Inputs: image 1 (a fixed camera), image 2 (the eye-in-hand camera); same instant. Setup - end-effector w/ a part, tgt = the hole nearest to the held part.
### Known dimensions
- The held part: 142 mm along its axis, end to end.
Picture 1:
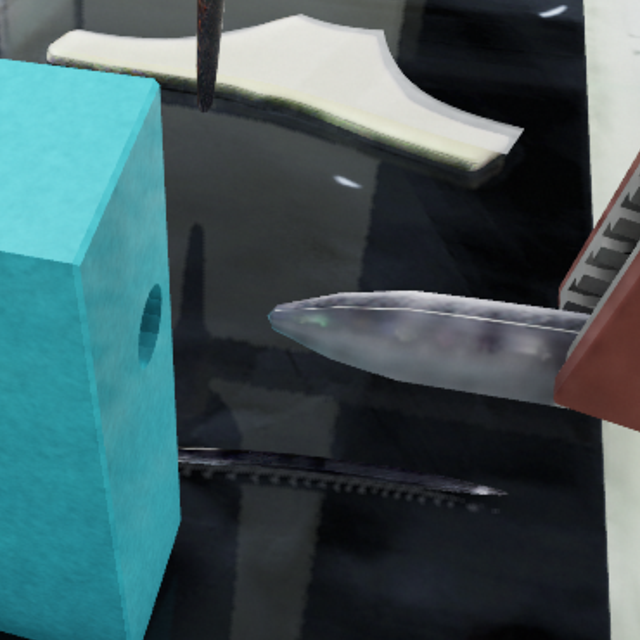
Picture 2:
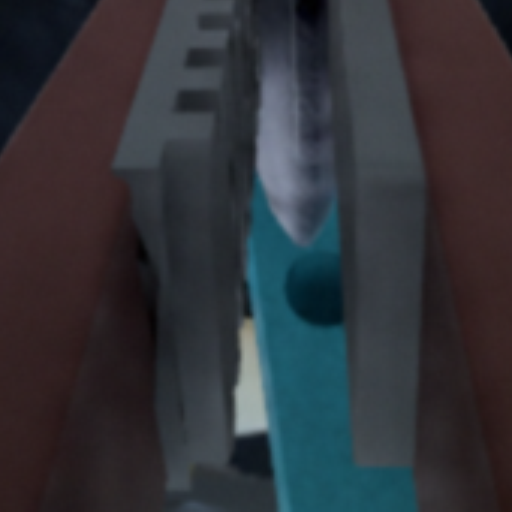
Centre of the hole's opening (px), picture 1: (150, 326)
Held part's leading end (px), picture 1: (267, 316)
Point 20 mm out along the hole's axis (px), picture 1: (309, 357)
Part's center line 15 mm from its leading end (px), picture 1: (393, 336)
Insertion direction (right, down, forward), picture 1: [-0.94, -0.20, 0.27]
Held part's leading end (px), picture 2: (304, 240)
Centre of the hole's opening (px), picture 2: (322, 287)
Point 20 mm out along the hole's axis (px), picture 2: (323, 188)
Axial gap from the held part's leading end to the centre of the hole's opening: 14 mm
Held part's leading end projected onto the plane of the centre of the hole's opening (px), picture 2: (305, 308)
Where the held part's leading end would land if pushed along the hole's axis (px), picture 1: (155, 295)

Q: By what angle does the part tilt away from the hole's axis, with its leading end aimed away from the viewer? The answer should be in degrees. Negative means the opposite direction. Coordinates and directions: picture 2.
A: 1

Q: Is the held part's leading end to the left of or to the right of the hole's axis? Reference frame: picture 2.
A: Left

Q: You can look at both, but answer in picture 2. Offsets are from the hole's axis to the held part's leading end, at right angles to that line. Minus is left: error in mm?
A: -2 mm

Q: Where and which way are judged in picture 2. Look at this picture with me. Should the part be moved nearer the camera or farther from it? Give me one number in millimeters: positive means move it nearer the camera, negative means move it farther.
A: -3 mm

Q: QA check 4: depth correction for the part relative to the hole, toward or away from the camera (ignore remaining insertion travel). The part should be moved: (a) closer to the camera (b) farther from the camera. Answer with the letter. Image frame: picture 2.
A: b
